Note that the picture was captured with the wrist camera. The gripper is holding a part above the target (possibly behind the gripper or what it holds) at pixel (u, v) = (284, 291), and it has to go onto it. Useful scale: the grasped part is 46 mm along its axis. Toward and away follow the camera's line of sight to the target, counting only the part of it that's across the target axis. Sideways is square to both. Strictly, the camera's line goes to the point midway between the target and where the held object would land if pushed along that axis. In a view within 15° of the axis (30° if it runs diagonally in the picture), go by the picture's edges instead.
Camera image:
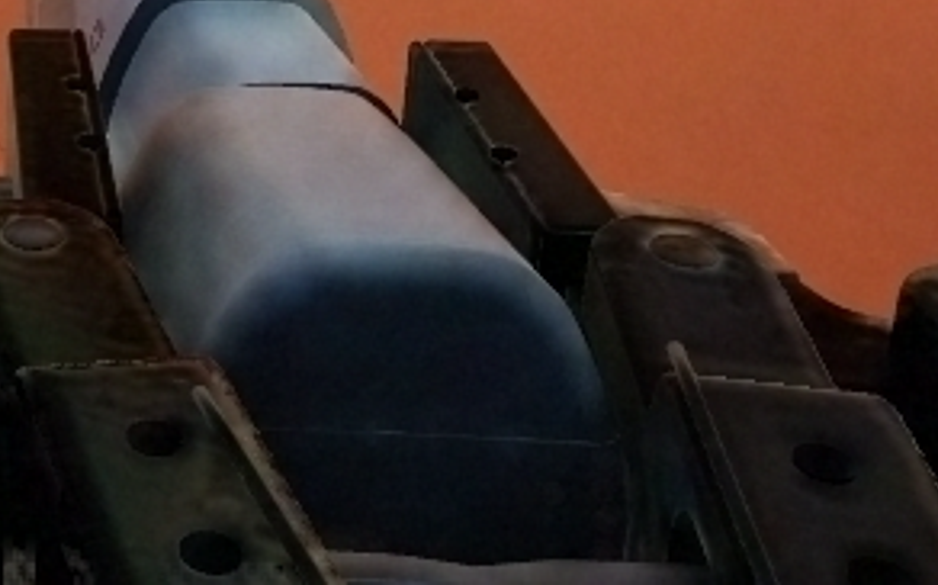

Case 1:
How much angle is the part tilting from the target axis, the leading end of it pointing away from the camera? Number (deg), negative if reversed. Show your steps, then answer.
If it were straight, the part would be seen about 29° from end-on
It's seen about 23° from end-on
Its rear end leans 29 - 23 = 6° toward the camera, so its leading end points away from the camera
Final answer: 6
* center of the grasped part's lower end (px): (261, 335)
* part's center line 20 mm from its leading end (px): (310, 432)

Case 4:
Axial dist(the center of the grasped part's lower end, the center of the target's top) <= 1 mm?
no
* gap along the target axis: 5.6 mm
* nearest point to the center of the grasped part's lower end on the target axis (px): (299, 319)
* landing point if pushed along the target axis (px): (247, 306)
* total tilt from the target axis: 6°
